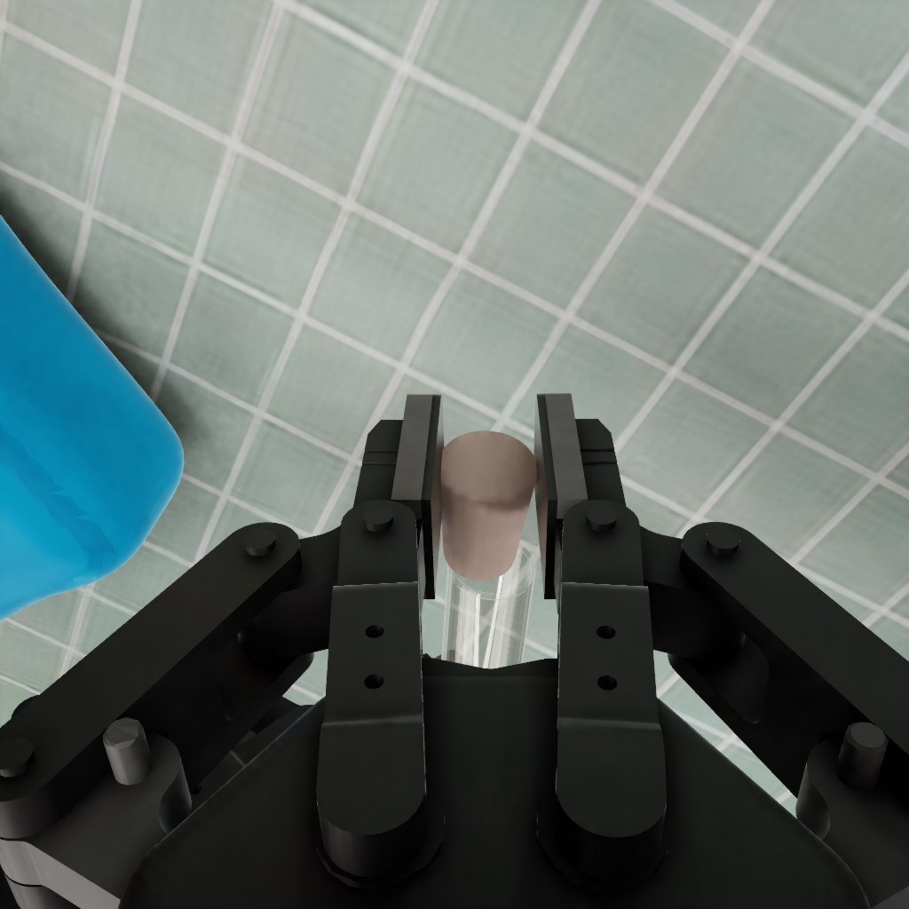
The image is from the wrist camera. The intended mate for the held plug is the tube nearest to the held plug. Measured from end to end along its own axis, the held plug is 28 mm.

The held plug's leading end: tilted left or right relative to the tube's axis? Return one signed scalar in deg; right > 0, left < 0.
0

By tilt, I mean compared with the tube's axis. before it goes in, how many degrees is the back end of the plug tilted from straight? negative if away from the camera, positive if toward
+7°

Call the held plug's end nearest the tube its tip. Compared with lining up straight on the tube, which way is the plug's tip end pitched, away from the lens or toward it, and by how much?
Away from the lens, 7°

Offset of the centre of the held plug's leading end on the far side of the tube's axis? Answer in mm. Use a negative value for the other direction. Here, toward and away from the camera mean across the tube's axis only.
0.3
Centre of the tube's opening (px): [491, 563]
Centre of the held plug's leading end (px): [479, 553]
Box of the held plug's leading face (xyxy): [443, 525, 515, 582]
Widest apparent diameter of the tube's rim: 78 px
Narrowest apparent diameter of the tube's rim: 55 px
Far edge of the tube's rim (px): [494, 536]
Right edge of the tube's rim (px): [531, 567]
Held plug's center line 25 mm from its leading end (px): [487, 473]
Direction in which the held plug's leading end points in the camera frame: [-0.04, 0.70, 0.71]
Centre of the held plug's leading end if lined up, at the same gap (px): [492, 555]
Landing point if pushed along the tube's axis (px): [478, 561]
